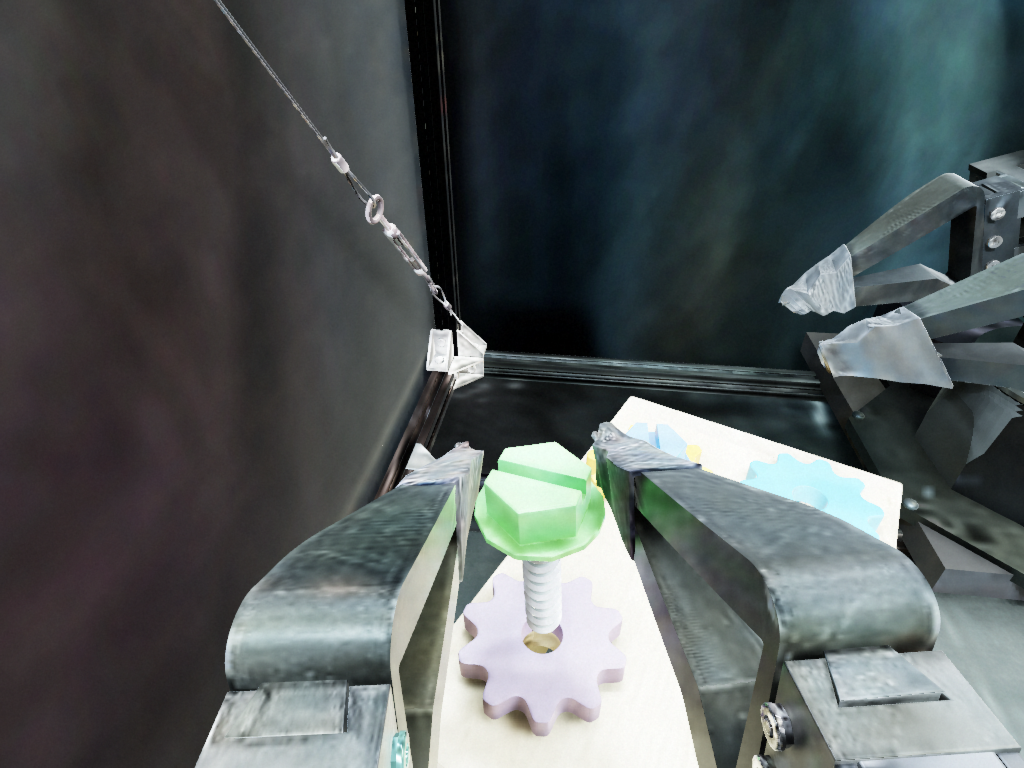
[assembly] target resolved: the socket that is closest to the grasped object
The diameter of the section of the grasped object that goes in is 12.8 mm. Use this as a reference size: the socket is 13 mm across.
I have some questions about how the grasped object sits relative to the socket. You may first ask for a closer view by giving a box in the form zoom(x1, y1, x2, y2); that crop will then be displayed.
zoom(460, 530, 650, 720)
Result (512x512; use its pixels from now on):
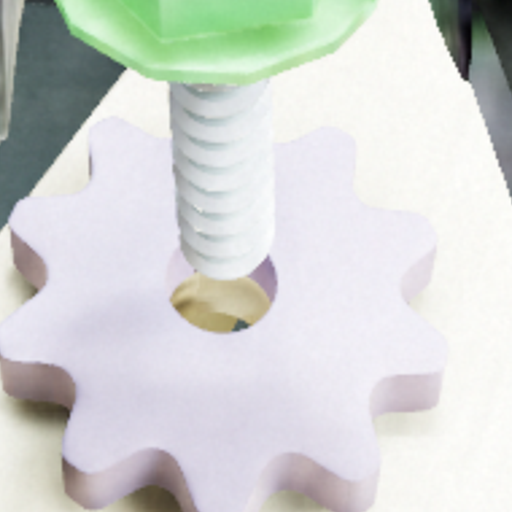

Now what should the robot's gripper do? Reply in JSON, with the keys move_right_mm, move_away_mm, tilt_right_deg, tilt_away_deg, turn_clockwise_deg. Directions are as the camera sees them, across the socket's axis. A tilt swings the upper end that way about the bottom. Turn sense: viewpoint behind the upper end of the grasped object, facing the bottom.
{"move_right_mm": -0.4, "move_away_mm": 1.8, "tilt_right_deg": 2, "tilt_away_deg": 0, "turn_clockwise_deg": 0}
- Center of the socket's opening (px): [221, 279]
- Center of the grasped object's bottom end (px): [226, 239]
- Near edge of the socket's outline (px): [219, 333]
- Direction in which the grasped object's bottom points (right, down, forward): [0.05, 0.83, 0.56]
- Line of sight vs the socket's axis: 32 degrees
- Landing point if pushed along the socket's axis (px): [224, 293]
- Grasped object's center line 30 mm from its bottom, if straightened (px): [231, 67]
